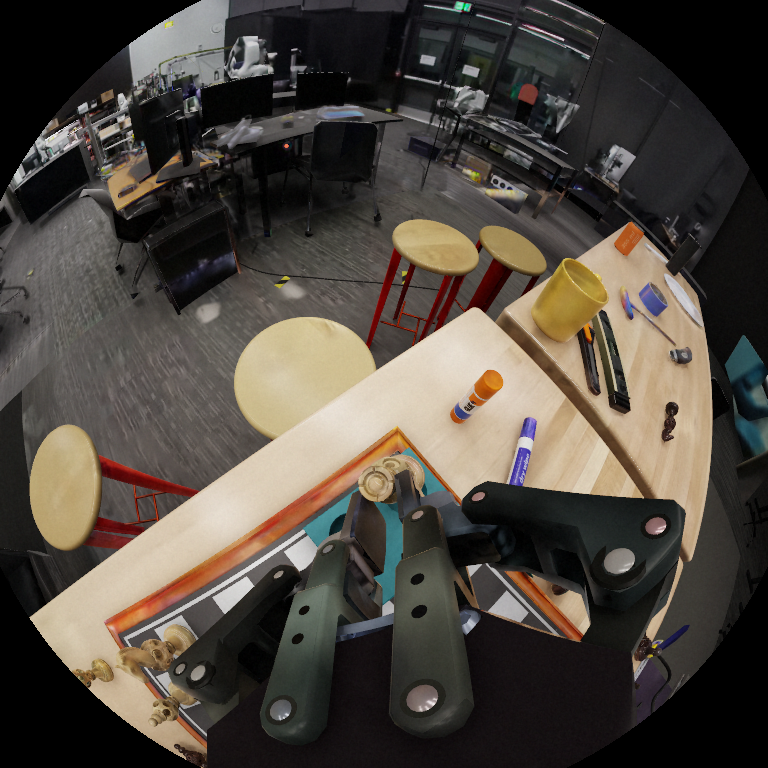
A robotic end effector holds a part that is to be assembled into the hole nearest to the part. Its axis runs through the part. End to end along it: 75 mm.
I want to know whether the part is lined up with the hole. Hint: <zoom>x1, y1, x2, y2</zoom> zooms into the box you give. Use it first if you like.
<zoom>320, 380, 490, 550</zoom>
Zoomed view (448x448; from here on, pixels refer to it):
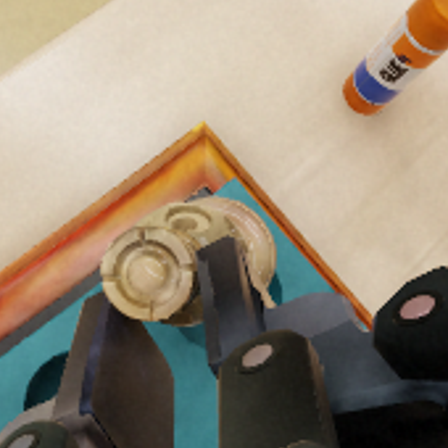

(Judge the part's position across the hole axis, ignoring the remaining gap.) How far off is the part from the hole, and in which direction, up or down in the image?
7.2 mm up

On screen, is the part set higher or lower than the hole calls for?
higher

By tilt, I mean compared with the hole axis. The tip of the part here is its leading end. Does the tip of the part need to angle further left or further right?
Further left

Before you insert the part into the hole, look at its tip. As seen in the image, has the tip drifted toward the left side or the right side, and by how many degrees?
The right side, 21 degrees

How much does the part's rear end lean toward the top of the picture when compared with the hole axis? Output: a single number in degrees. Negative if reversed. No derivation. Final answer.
-11

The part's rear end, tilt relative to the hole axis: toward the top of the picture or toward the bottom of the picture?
down
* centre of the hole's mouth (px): [225, 295]
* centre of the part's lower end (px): [216, 256]
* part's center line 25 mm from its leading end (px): [199, 259]
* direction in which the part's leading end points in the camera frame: [0.21, 0.28, 0.94]
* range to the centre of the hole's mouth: 21.9 cm

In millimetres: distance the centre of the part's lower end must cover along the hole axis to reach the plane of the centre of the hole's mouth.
Unclear at this size: probably 8 to 30 mm. A closer look would settle it.
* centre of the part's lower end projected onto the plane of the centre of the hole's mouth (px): [199, 269]
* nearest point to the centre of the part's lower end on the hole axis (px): [245, 284]
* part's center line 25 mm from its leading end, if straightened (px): [241, 236]
